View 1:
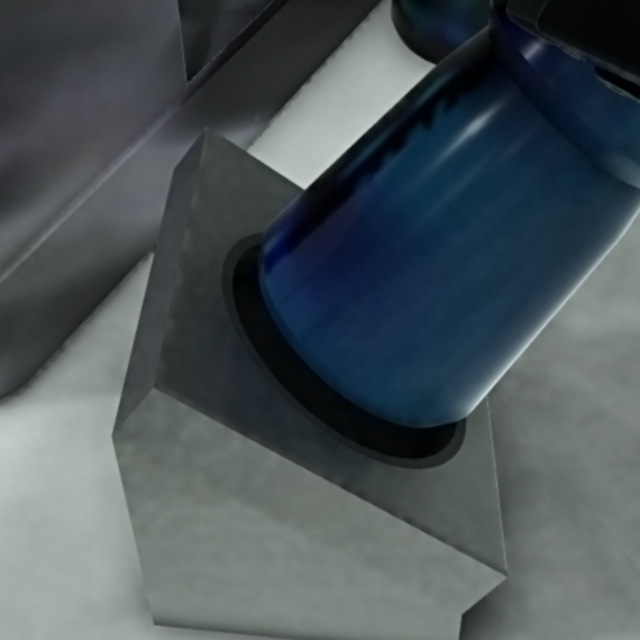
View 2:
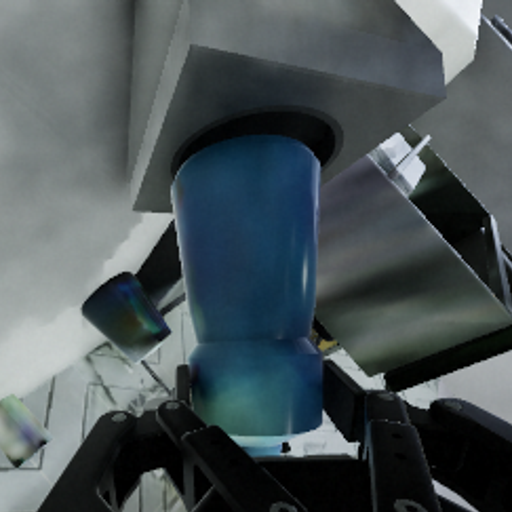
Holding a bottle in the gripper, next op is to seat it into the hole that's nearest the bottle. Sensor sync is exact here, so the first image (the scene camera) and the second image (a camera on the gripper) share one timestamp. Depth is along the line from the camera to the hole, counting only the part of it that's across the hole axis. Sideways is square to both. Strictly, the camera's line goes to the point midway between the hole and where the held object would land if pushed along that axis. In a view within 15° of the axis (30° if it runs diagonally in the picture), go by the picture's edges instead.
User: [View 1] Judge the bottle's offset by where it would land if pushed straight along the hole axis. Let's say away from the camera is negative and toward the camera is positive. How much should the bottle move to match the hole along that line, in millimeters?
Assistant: +7.3 mm
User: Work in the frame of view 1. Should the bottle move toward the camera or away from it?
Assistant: toward
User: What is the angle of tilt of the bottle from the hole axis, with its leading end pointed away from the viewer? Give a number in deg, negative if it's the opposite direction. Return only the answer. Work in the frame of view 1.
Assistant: -1
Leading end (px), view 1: (361, 328)
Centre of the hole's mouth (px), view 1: (350, 345)
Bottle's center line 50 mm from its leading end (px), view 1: (484, 199)
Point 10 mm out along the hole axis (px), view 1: (373, 321)
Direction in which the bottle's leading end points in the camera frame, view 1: [-0.63, 0.61, 0.47]
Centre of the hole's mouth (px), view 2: (252, 165)
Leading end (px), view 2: (242, 176)
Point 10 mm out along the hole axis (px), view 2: (253, 185)
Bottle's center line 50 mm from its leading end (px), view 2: (247, 275)
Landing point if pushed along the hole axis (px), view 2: (241, 172)
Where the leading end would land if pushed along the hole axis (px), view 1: (356, 333)
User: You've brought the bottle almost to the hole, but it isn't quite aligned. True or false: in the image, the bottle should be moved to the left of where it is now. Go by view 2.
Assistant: False
